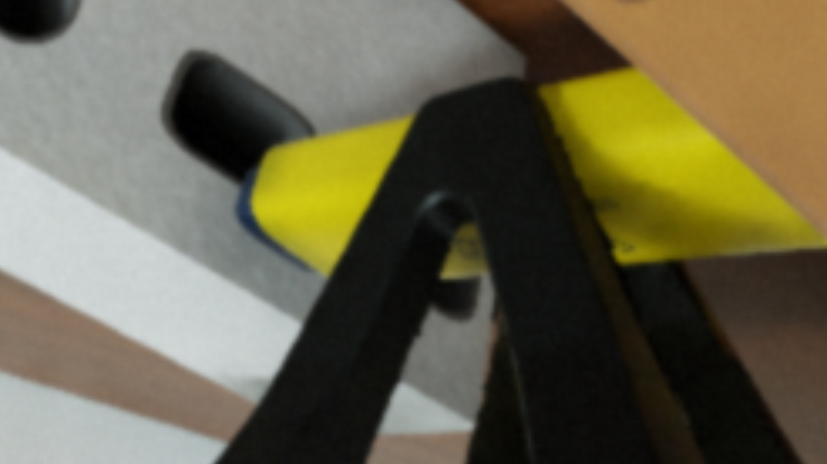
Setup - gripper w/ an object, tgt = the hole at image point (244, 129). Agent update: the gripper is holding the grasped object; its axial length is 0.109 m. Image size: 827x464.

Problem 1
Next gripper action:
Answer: Swing the object's rear end 5 degrees toward the top of the picture and 5 degrees to the near side, pivoting on its leading end. Move the object 14 mm toward the top of the picture and 2 mm to the far side. Then push it straight in.

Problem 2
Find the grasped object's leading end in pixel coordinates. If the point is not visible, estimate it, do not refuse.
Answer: [278, 221]

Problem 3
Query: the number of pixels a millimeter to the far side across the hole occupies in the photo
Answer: 5.1

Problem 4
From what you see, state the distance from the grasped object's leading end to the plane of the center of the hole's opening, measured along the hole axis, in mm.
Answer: 5

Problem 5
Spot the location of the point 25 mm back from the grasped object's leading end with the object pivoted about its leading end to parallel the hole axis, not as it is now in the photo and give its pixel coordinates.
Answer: [398, 189]

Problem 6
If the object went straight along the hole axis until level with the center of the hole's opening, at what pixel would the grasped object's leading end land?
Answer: [258, 227]
